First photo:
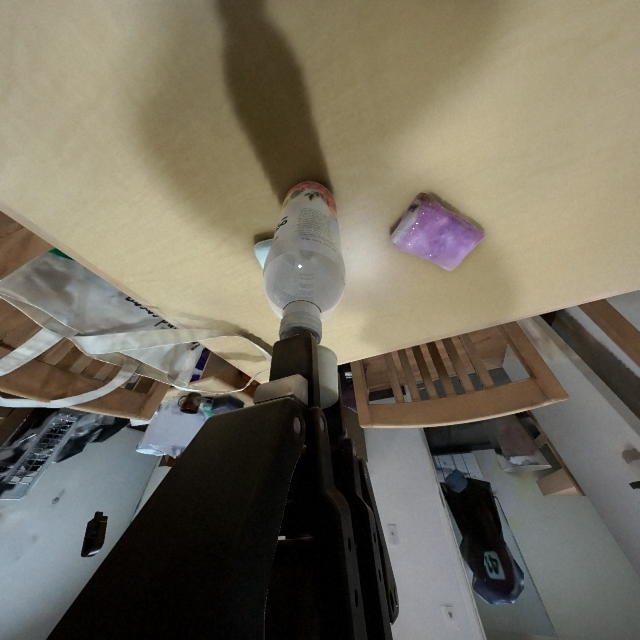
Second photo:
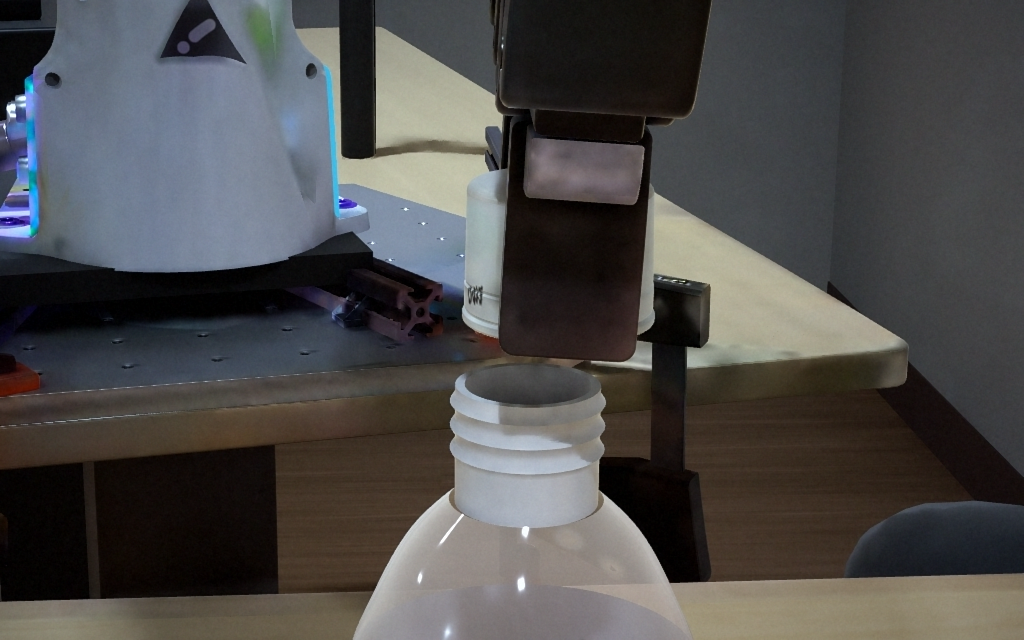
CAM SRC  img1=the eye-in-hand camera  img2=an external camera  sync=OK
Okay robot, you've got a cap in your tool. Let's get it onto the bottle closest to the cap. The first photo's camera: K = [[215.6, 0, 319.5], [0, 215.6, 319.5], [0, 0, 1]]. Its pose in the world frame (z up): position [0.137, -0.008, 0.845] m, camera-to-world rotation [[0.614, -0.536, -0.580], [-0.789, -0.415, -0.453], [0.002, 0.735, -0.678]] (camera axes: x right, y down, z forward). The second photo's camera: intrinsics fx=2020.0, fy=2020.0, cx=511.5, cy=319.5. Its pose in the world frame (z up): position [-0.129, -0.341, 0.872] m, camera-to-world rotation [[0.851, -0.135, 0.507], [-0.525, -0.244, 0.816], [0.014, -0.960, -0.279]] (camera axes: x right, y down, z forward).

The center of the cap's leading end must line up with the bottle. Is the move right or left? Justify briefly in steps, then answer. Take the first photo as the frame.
Leading end at (309, 359), bottle at (300, 339)
Gap along the axis ≈ 12.9 mm
Pushed straight on, it lands at (310, 341)
Its miss has a component of 9.9 px right
Scale that way ≈ 1.64 px/mm
Offset = 9.9 / 1.64 = 6.0 mm
=> left
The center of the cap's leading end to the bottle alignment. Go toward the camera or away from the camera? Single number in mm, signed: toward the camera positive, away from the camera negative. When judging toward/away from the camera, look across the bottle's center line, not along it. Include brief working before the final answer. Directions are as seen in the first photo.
The first photo: leading end at (309, 359), bottle at (300, 339)
The second photo: leading end at (558, 319), bottle at (528, 384)
Let g be the gap along the axis, d the offset away from the first photo's camera, and s the offset to the right in the first photo
s ≈ 6.1 mm
In the first photo it looks 11.1 mm out along the axis: 0.8 g + 0.61 d - 0.02 s = 11.1
In the second photo it looks 11.0 mm out along the axis: 0.95 g - 0.28 d - 0.13 s = 11.0
Solving: g = 12.9 mm, d = 1.5 mm
=> +1.5
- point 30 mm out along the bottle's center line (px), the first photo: (296, 386)
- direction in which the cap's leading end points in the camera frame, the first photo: [0.00, -0.73, 0.68]
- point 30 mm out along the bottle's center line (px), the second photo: (531, 213)
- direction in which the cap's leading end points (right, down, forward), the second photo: [-0.01, 0.96, 0.27]
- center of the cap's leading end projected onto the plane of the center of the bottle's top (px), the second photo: (556, 392)
